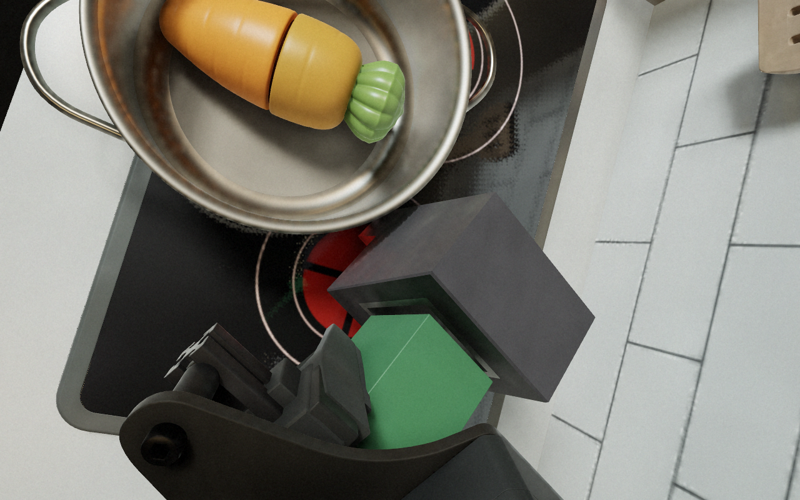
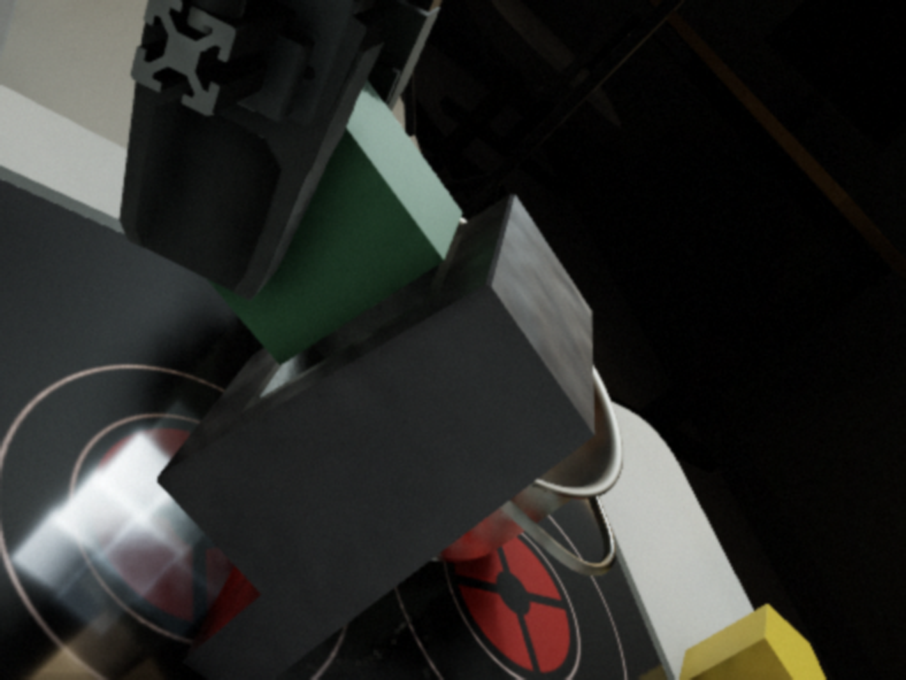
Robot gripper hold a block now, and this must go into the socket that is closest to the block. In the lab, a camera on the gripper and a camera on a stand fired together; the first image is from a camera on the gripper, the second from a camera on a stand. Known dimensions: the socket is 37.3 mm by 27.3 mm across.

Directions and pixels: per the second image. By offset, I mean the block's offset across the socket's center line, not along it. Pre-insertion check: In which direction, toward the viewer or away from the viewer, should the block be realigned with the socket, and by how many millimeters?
Away from the viewer, 2 mm
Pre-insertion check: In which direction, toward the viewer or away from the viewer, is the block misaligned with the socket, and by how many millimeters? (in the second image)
Toward the viewer, 2 mm
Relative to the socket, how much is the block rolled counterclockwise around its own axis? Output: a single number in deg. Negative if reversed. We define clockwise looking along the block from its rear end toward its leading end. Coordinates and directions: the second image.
0.9
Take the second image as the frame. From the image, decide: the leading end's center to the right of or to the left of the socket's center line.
Right
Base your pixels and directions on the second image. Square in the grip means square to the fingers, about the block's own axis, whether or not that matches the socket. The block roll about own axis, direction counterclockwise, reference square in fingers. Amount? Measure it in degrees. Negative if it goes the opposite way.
1.9
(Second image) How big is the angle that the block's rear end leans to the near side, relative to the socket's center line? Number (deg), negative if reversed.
-0.4
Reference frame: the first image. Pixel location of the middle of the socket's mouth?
(421, 337)
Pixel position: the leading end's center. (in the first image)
(426, 345)
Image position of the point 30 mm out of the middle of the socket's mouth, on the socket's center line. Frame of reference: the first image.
(360, 419)
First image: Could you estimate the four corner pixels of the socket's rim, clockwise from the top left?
(366, 308), (425, 304), (487, 372), (419, 362)
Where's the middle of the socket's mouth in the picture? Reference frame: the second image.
(356, 319)
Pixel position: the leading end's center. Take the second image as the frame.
(374, 287)
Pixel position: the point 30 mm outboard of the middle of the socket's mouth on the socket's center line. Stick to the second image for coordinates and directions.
(254, 186)
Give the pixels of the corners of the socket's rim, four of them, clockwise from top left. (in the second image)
(303, 333), (448, 244), (424, 300), (258, 399)
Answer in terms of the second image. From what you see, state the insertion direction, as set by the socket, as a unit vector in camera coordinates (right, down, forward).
[0.56, 0.77, 0.29]
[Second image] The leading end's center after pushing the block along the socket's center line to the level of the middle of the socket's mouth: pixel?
(385, 300)
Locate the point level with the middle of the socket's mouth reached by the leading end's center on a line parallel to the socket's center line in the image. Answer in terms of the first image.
(432, 336)
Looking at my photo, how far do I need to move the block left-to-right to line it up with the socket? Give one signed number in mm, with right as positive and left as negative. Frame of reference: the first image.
-3 mm
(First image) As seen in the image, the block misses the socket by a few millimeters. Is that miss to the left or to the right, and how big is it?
To the right, 3 mm
